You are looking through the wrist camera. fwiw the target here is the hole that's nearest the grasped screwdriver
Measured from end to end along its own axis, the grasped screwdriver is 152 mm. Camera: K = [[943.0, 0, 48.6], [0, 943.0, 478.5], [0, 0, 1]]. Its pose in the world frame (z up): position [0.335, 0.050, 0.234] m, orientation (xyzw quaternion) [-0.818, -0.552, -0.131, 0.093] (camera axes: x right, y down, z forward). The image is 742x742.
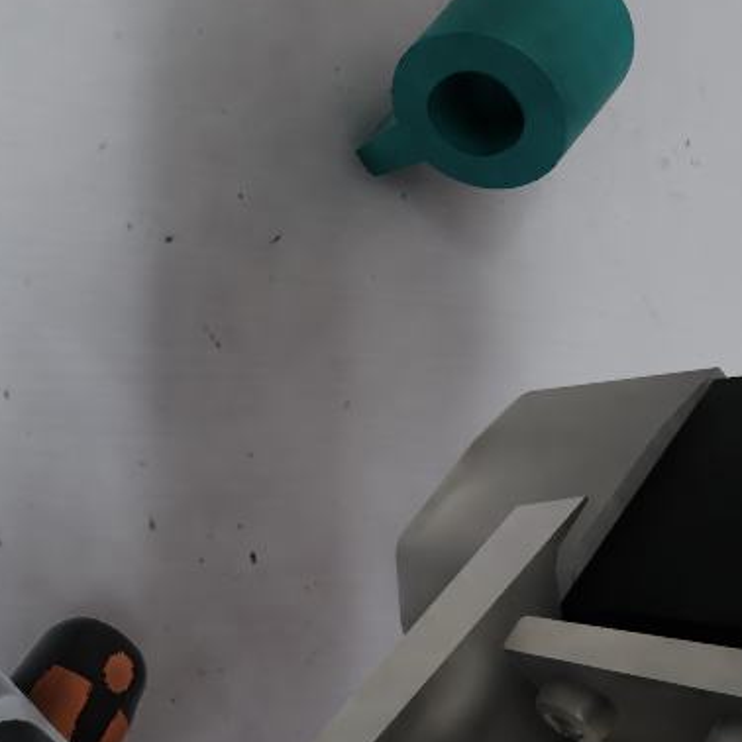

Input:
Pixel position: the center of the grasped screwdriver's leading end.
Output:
[105, 640]
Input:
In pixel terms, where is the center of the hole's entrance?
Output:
[474, 115]
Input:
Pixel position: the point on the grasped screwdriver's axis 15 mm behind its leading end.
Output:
[69, 701]
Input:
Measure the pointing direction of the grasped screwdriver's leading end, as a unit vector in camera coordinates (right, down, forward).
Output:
[0.48, -0.67, 0.56]
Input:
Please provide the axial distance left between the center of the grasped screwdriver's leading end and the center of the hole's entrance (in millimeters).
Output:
163.9 mm
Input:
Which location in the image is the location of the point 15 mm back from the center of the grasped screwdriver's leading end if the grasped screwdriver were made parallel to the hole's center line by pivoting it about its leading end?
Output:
[56, 700]
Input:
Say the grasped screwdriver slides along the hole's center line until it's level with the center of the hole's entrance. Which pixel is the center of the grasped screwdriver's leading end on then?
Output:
[547, 103]
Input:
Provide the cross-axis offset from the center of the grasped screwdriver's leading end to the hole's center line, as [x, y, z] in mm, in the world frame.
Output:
[-5.0, -2.3, -18.9]
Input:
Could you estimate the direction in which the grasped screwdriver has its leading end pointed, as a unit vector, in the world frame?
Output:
[-0.39, 0.84, -0.38]
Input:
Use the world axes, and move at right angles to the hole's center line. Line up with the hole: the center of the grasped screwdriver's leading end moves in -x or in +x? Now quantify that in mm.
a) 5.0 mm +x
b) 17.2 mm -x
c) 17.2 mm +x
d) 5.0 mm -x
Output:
d
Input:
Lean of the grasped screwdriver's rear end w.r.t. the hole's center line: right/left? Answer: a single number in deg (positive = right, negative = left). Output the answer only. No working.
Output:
+8
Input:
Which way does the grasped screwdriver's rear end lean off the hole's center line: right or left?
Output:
right
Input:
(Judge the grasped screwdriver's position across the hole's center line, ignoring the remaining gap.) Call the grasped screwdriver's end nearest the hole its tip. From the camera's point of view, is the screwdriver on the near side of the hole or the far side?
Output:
The near side.
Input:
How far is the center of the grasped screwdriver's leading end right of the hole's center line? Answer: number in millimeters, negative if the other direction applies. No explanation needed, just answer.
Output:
+11.8
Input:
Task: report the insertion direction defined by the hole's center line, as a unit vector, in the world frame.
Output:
[-0.42, 0.91, 0.00]
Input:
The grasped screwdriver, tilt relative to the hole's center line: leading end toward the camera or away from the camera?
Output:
away
